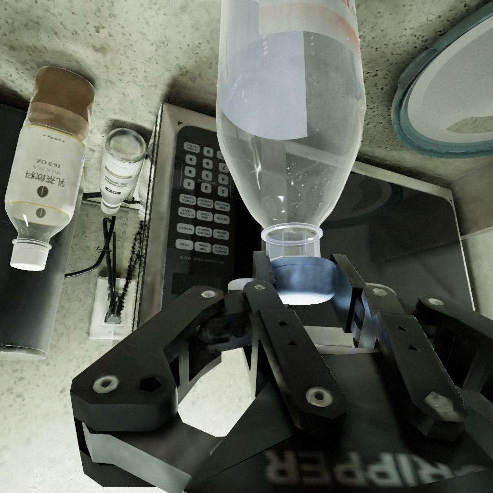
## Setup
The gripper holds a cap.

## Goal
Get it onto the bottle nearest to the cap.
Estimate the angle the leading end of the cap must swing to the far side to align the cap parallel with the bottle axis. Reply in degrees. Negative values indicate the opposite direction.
-3
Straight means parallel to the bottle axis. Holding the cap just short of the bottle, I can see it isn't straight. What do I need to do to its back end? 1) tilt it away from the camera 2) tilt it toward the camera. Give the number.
1
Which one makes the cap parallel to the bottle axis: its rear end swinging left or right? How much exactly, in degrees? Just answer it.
0 degrees
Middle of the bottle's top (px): (292, 263)
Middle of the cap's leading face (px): (299, 266)
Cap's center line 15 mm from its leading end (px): (301, 297)
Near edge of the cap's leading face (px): (299, 255)
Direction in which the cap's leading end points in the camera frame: [0.02, -0.93, 0.36]
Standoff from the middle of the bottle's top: 2 mm
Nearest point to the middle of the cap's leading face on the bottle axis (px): (292, 266)
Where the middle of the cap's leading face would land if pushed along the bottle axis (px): (299, 263)
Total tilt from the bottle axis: 3 degrees
